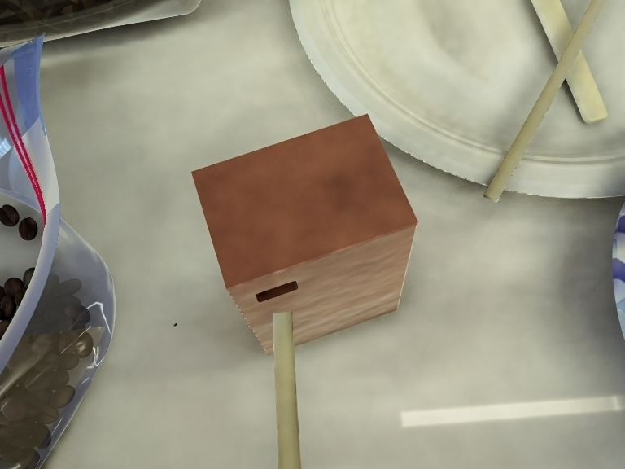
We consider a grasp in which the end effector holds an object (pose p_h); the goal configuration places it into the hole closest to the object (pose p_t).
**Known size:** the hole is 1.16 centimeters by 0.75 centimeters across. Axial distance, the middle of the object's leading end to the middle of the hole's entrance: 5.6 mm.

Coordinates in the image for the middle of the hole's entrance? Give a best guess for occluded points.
[277, 291]
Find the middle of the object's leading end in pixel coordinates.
[282, 313]
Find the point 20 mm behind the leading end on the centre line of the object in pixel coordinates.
[289, 385]
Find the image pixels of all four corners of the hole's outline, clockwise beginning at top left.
[254, 294], [296, 280], [298, 289], [258, 302]
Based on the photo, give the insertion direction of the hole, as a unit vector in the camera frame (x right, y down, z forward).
[-0.33, -0.86, 0.40]
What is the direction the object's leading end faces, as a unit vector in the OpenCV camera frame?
[-0.12, -0.83, 0.54]
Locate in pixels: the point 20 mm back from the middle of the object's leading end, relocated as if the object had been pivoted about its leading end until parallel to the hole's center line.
[306, 384]
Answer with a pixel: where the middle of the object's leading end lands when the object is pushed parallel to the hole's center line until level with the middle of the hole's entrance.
[276, 294]
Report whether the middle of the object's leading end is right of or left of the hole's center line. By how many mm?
0.5 mm left
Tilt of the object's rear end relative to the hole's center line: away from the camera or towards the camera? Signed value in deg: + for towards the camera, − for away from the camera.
9
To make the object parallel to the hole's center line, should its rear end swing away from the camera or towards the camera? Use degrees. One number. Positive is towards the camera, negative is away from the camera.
-9
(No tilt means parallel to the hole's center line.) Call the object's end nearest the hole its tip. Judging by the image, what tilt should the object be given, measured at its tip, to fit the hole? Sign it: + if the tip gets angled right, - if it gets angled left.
-12°
